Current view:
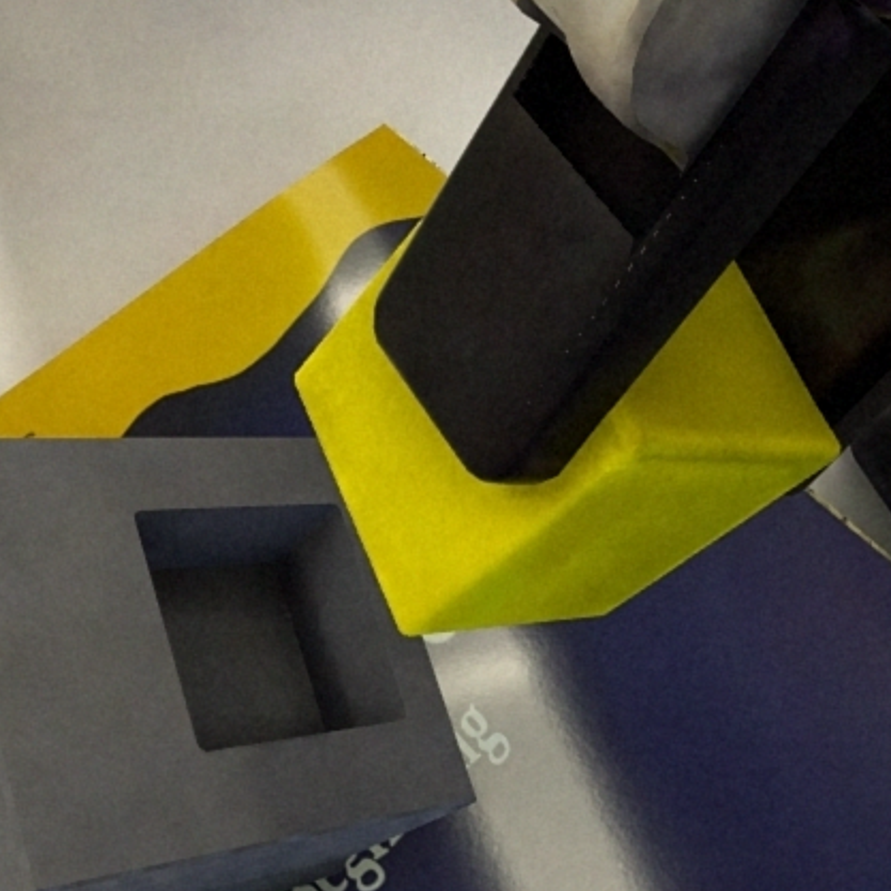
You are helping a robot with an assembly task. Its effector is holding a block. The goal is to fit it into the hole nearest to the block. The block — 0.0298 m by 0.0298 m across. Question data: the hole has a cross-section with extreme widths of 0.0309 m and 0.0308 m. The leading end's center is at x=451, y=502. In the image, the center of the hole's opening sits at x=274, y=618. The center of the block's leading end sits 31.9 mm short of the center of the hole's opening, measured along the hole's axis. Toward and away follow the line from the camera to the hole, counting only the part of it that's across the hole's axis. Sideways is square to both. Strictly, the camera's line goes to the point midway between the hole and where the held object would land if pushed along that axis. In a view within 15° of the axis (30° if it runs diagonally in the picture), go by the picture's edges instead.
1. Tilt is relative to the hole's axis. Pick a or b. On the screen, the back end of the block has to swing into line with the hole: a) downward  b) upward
a
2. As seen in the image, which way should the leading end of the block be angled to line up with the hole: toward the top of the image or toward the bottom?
top
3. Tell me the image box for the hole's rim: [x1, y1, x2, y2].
[132, 503, 408, 752]
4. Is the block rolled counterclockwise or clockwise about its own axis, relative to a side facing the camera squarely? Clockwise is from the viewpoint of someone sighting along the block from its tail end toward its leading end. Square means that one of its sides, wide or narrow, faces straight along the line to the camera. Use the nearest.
Clockwise
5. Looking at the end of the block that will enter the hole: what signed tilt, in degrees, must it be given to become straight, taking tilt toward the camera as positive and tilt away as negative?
-6°
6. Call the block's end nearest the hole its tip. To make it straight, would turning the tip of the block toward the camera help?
No
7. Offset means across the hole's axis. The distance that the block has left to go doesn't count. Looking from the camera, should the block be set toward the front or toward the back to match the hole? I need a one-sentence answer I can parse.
It should be set toward the front.
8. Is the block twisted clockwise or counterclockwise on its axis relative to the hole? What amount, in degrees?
1 deg counterclockwise
